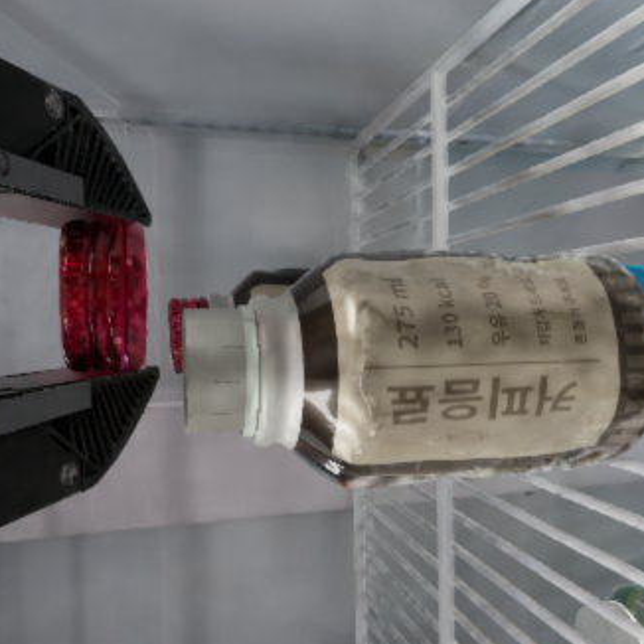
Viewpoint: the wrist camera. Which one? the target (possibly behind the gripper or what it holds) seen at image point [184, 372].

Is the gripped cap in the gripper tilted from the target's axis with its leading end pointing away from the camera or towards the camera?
away
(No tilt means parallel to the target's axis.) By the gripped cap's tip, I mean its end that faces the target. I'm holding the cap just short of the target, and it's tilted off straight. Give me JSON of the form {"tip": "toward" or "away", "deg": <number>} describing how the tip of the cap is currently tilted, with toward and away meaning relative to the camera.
{"tip": "away", "deg": 4.5}
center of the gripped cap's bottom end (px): [144, 296]
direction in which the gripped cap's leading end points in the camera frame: [0.94, -0.02, 0.35]
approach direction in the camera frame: [0.96, -0.02, 0.28]
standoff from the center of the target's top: 9.5 mm
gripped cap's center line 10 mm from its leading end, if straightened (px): [103, 297]
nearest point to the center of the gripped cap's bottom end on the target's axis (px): [146, 373]
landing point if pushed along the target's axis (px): [182, 296]
